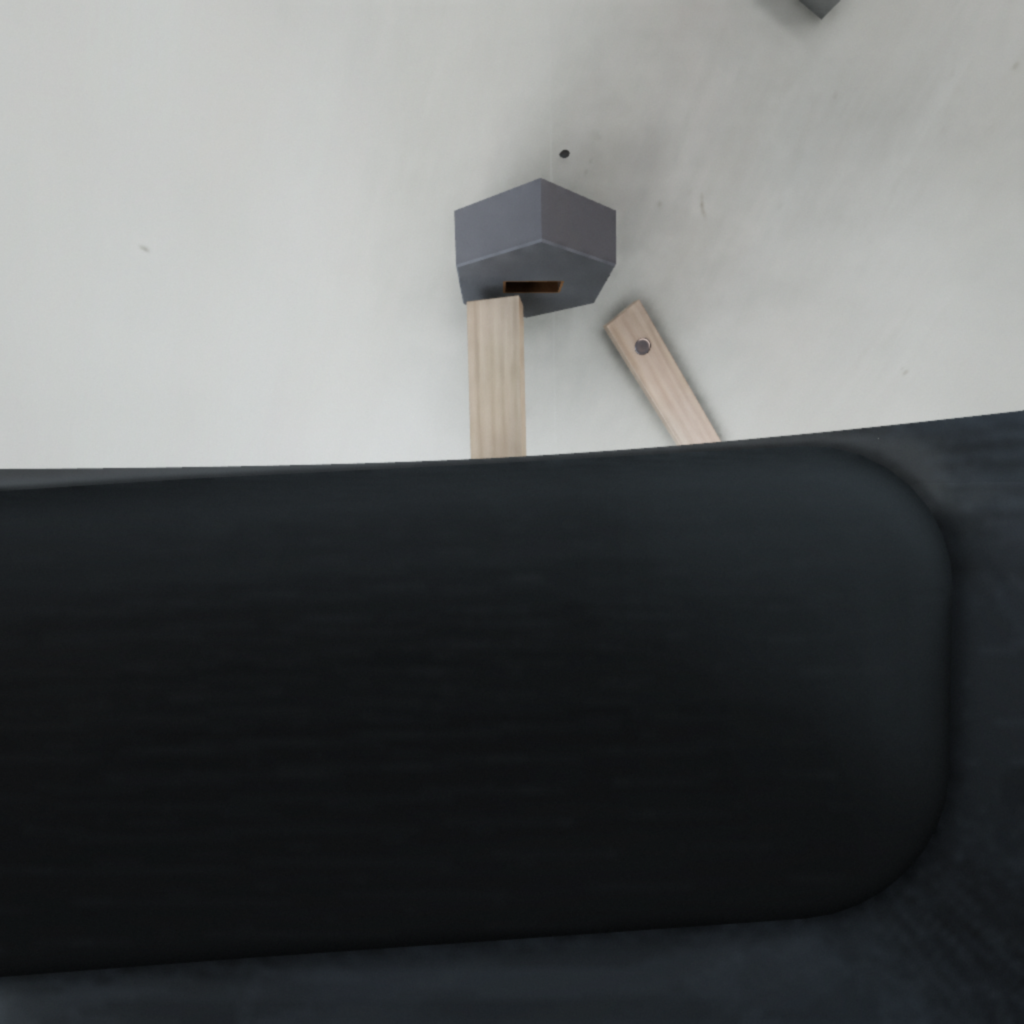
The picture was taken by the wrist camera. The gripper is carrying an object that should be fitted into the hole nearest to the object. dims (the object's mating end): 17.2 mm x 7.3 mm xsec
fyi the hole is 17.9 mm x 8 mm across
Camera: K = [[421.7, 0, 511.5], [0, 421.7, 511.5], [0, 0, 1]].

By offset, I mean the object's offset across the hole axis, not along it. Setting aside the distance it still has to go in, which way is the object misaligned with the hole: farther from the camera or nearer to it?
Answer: Nearer

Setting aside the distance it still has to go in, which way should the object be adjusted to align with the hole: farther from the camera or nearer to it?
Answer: Farther

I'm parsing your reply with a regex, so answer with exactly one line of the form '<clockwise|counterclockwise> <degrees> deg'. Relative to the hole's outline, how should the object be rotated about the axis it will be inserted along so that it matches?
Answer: clockwise 14 deg

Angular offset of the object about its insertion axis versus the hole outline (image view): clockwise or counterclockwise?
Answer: counterclockwise

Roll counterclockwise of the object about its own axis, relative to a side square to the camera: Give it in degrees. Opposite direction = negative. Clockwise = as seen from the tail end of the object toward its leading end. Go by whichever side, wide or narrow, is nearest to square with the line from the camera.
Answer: 13

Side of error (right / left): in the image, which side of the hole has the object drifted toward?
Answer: Left

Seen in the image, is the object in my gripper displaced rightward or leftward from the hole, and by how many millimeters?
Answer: Leftward, 12.3 mm

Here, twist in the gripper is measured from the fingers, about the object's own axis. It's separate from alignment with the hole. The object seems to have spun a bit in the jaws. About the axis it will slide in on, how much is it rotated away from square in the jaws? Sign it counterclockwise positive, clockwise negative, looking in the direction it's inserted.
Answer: 13°

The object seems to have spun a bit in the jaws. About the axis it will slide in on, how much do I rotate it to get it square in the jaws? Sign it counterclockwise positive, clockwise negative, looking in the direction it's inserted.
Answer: -13°

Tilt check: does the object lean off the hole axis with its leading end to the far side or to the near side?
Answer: far side

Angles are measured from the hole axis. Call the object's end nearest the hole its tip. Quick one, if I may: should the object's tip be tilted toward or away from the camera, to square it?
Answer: Toward
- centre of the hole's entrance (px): (532, 287)
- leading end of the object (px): (495, 302)
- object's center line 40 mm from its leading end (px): (498, 428)
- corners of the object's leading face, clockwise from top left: (466, 301), (519, 294), (523, 304), (472, 310)
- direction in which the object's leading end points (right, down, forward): [-0.03, -1.00, -0.03]
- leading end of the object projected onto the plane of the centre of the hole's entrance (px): (494, 282)
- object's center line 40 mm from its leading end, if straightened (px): (498, 428)
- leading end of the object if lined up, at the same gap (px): (532, 307)
